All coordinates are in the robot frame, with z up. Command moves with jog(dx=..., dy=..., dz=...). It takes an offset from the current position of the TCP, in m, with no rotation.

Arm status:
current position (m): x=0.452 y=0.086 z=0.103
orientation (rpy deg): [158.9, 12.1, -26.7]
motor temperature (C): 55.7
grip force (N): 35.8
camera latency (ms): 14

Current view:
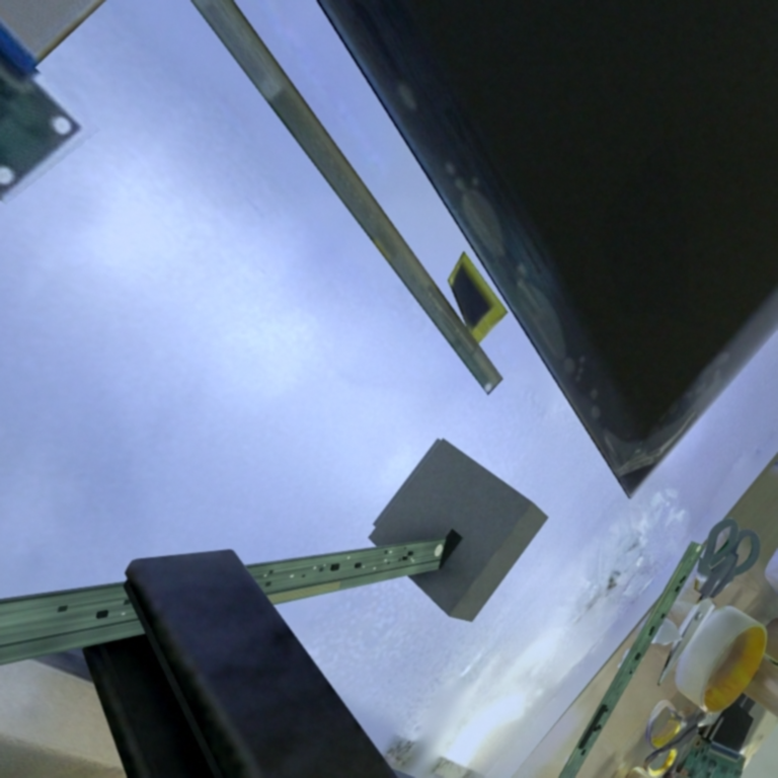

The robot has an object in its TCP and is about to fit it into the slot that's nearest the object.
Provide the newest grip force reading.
35.8 N
